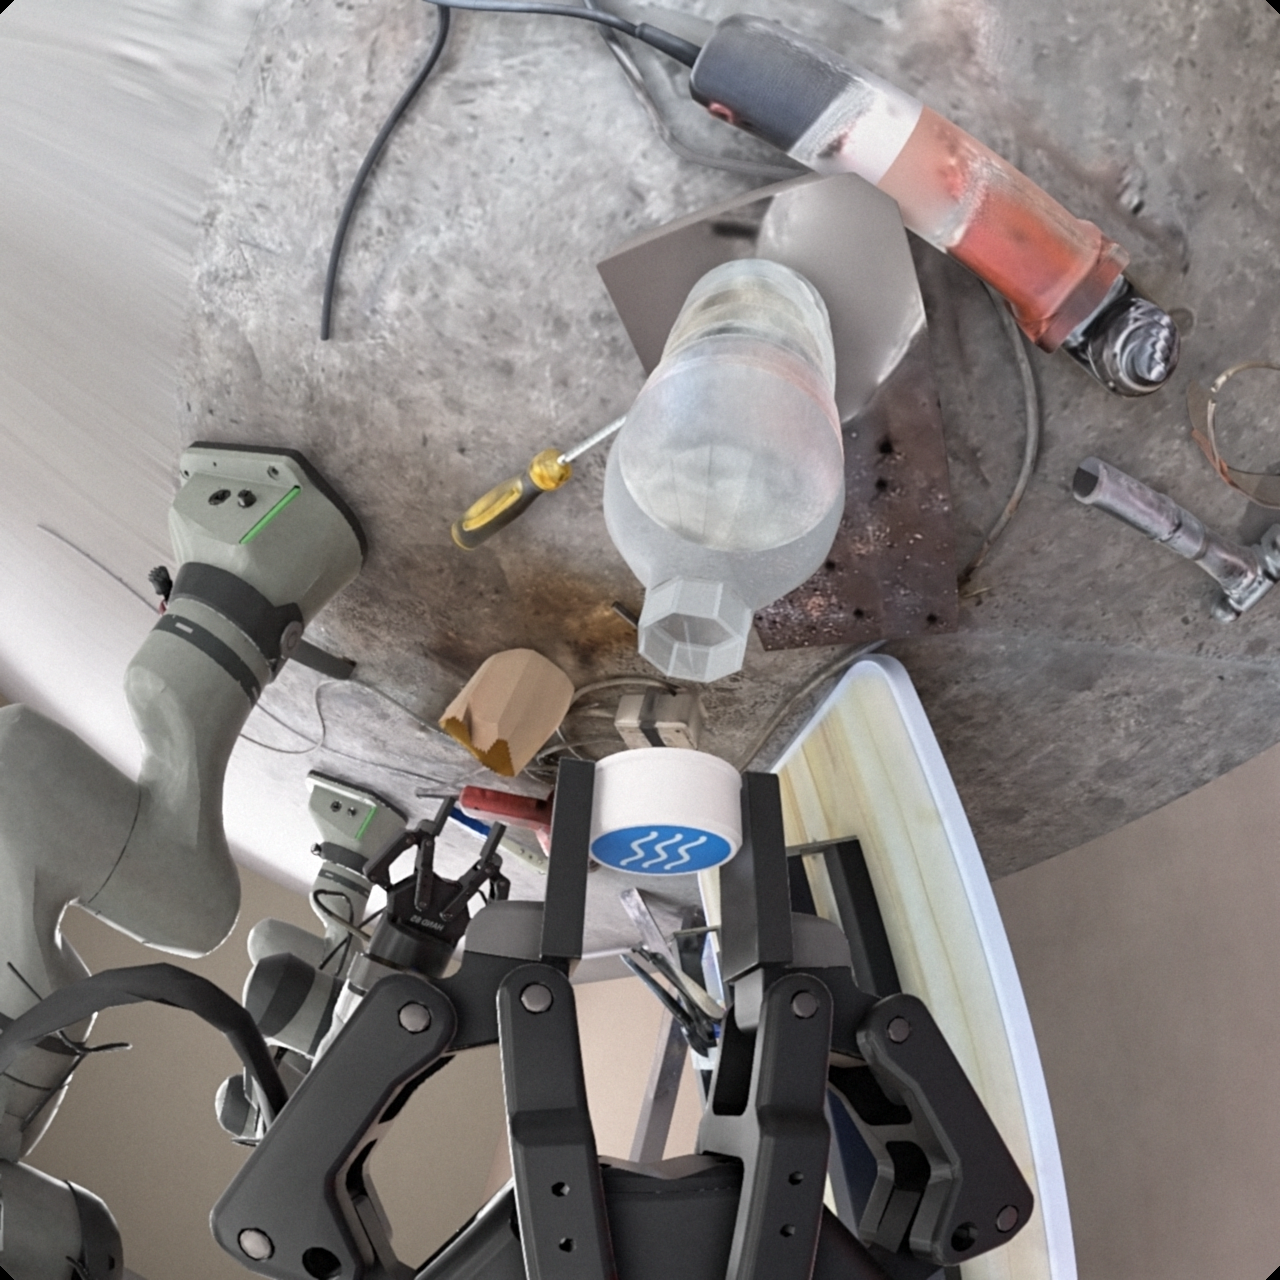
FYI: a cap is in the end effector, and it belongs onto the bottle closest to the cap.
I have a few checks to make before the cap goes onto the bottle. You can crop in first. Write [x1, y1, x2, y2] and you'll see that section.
[440, 430, 850, 840]
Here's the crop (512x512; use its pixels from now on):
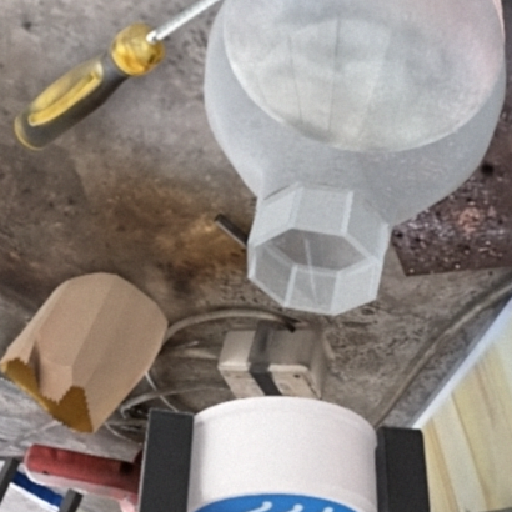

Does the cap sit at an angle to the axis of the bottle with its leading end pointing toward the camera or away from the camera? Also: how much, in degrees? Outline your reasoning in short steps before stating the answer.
If it were straight, the cap would be seen about 64° from end-on
It's seen about 63° from end-on
Its tail end leans 64 - 63 = 1° toward the camera, so its leading end points away from the camera
Final answer: Away, 1°

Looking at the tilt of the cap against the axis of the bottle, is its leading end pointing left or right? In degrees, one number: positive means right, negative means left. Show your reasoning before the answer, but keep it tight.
Leading end at (277, 446)
10 mm back along its center line: (277, 503)
If it were straight, that would be at (265, 502)
The difference has a component of 11.9 px right
At about 6.49 px/mm, that's 11.9 / 6.49 = 1.8 mm
Its tail end leans asin(1.8 / 10) = 10° that way, so its leading end points left
Final answer: -10

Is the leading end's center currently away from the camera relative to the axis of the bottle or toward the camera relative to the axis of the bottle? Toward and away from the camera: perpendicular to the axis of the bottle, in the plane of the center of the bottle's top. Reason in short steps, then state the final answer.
Leading end at (277, 446), bottle at (313, 271)
Gap along the axis ≈ 34.3 mm
Pushed straight on, it lands at (312, 282)
Its miss has a component of 10.8 px away from the camera
Scale that way ≈ 3.42 px/mm
Offset = 10.8 / 3.42 = 3.2 mm
Final answer: Away

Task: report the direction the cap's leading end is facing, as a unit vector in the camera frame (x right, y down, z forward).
[0.03, -0.76, 0.65]

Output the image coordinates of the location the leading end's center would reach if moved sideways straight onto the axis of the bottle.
(277, 436)
